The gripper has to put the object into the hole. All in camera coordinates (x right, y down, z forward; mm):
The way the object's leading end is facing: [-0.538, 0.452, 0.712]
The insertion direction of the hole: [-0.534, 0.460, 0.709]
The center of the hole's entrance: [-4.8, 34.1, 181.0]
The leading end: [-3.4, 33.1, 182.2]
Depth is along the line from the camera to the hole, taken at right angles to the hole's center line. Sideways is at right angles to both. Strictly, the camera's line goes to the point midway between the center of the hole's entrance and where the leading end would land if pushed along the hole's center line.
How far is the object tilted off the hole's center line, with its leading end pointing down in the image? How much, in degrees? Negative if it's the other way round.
-0.6

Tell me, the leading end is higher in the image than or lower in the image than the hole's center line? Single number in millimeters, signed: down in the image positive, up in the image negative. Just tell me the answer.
0

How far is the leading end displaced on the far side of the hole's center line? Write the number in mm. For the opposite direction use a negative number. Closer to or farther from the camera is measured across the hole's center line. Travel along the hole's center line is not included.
2
